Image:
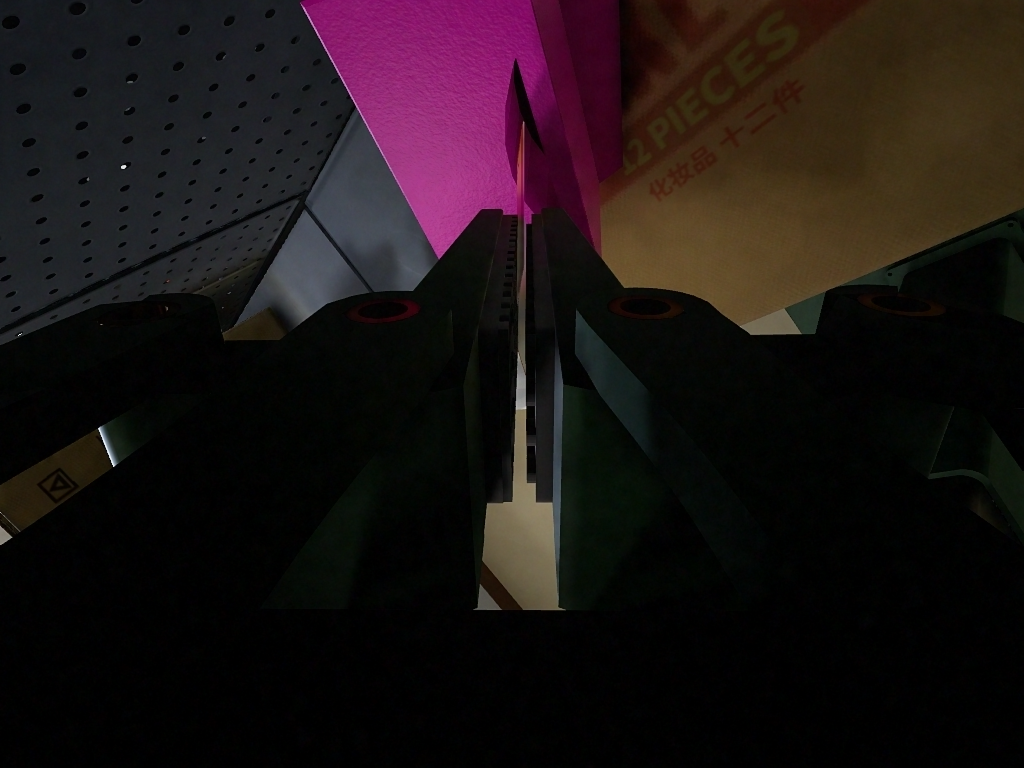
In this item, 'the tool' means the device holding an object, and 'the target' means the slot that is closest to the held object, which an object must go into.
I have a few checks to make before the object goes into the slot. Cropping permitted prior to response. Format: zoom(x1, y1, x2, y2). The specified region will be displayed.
zoom(370, 0, 770, 400)
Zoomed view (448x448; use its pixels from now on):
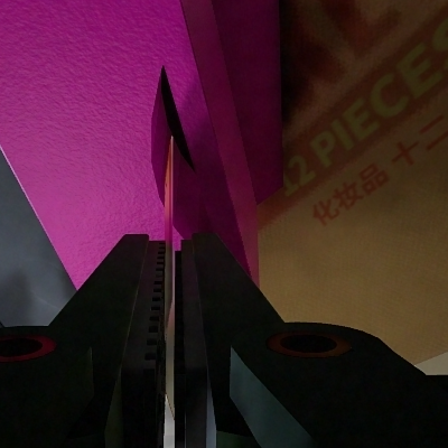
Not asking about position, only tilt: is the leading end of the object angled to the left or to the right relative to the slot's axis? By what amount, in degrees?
Left, 3°
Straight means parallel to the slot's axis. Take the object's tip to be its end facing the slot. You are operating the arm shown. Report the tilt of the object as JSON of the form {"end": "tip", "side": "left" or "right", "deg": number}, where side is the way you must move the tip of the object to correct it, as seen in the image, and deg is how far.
{"end": "tip", "side": "right", "deg": 3}
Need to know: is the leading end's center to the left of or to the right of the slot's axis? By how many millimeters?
Right, 3.1 mm
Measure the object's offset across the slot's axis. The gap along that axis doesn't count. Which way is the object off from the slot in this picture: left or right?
right
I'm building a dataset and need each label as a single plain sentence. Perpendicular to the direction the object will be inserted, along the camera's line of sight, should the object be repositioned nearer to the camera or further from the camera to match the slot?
It should be repositioned nearer to the camera.
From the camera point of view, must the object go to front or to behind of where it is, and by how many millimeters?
To front, 9.2 mm
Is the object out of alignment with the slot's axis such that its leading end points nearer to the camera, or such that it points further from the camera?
Further
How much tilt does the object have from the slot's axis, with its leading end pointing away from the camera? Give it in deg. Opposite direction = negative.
4
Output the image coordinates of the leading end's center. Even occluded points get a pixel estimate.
(189, 244)
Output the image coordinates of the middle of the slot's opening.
(179, 192)
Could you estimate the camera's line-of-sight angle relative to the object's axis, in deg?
35°
